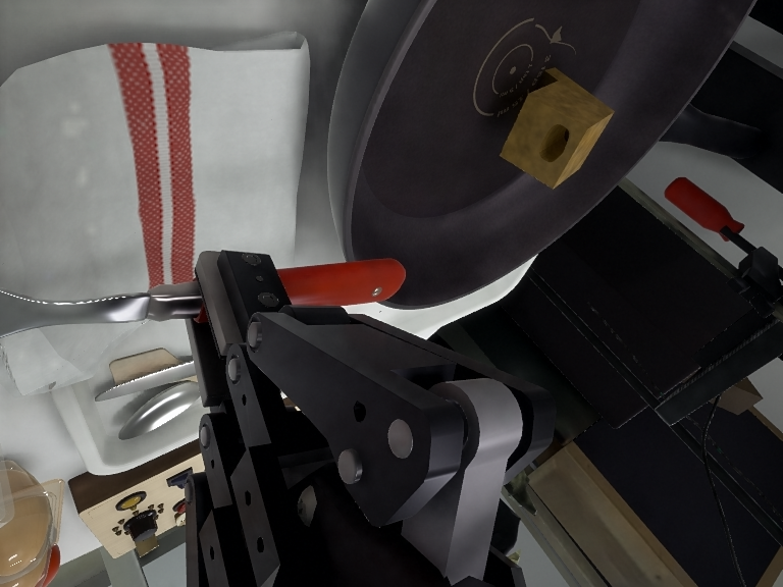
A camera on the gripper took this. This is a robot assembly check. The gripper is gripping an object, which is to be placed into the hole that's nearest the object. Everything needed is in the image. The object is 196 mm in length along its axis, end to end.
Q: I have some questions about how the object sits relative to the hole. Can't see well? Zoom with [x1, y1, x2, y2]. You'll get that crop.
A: [180, 40, 630, 490]
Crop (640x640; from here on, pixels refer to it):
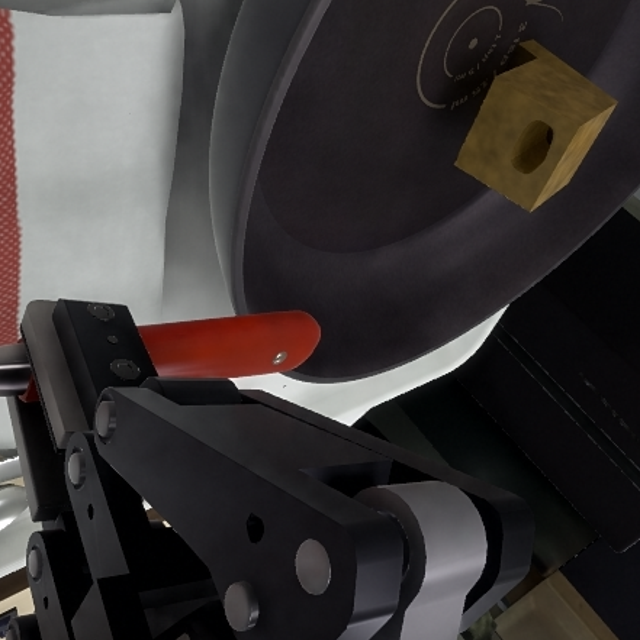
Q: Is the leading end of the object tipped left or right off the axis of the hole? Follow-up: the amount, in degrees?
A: Right, 8.2°
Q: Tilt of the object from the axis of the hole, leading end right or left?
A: Right
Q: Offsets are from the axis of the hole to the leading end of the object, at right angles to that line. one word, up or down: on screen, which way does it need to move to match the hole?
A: up
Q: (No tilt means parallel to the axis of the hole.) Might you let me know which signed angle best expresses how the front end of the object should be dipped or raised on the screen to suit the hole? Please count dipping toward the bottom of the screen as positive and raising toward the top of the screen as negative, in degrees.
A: -19.5°
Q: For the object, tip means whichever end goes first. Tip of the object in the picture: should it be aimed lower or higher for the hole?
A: higher
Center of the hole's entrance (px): (532, 148)
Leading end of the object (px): (312, 339)
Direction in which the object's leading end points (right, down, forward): [0.69, -0.10, 0.72]
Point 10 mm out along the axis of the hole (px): (522, 154)
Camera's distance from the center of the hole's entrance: 32.0 cm
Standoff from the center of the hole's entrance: 15.16 cm
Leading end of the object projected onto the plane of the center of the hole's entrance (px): (524, 188)
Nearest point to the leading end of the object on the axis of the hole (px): (313, 286)
